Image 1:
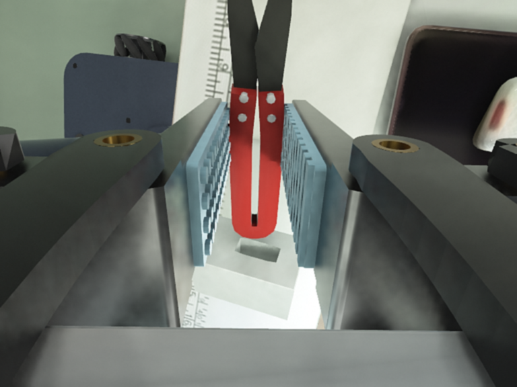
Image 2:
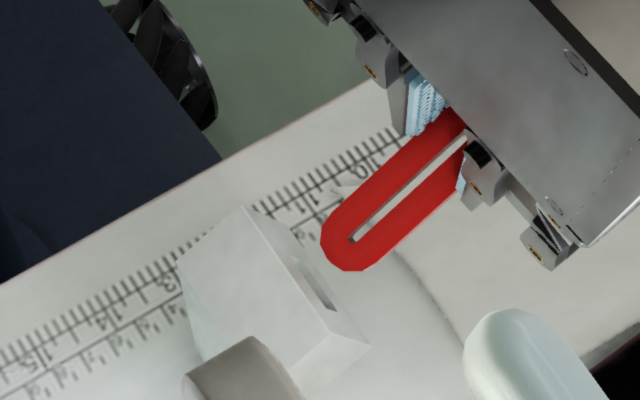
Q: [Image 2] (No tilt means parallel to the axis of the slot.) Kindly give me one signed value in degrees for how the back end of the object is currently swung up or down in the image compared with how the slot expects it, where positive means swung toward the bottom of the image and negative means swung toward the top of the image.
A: -1.8°

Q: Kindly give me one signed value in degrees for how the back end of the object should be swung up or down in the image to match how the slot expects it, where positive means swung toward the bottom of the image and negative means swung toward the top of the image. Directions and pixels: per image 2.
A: +1.8°

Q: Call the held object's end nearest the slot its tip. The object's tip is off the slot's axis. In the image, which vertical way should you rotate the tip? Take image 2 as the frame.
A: Up

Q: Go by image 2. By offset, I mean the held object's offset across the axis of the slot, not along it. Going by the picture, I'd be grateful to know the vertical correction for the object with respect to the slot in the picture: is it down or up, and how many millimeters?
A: Down, 1.8 mm

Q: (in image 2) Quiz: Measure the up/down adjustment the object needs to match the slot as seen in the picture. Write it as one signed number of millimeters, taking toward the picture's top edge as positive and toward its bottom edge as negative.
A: -1.8 mm

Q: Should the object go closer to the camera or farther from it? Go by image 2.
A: Closer
